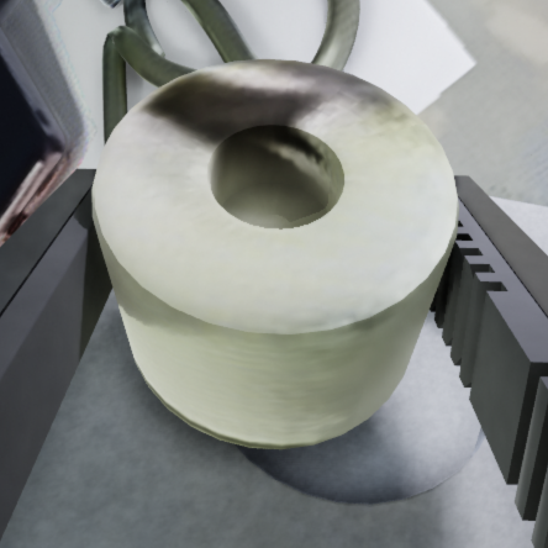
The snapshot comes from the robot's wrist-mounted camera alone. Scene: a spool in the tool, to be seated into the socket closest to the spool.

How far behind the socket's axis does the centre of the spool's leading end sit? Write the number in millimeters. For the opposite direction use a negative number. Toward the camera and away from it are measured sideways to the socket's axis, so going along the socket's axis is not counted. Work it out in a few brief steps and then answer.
Leading end at (272, 313), socket at (349, 348)
Gap along the axis ≈ 6.3 mm
Pushed straight in, it lands at (271, 333)
Its miss has a component of 4.6 px away from the viewer
Scale that way ≈ 5.78 px/mm
Offset = 4.6 / 5.78 = 0.8 mm
=> +0.8
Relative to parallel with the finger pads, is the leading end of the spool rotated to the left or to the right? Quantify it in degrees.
0°
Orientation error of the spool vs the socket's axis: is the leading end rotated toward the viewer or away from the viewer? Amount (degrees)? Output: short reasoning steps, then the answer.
Leading end at (272, 313)
30 mm back along its center line: (276, 173)
If it were straight, that would be at (275, 179)
The difference has a component of 6.1 px away from the viewer
At about 6.74 px/mm, that's 6.1 / 6.74 = 0.9 mm
Its back end leans asin(0.9 / 30) = 2° that way, so its leading end points toward the viewer
=> 2° toward
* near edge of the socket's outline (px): (336, 502)
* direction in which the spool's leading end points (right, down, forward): [-0.02, 0.60, 0.80]
